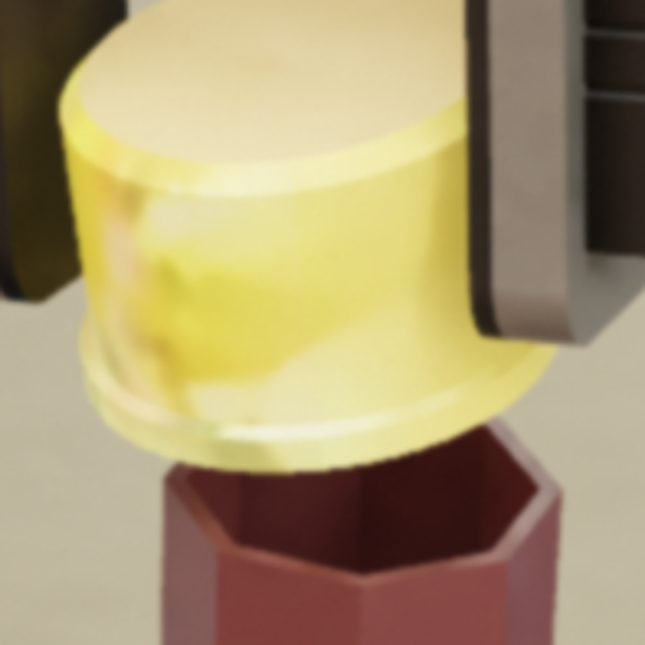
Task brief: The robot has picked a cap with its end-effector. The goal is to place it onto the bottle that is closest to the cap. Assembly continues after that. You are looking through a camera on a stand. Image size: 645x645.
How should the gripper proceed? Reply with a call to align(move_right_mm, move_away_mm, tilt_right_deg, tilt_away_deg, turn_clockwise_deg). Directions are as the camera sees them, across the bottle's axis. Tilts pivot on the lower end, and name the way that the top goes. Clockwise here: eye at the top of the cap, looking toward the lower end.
align(3.1, -0.9, 9, 3, 0)
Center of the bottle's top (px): (362, 481)
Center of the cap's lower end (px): (323, 349)
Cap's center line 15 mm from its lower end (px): (296, 160)
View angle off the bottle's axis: 59.4°
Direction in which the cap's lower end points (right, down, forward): [0.10, 0.83, 0.55]

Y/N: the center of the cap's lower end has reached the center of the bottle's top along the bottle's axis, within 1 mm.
No
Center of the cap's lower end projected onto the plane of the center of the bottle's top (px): (318, 473)
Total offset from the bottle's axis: 3.2 mm
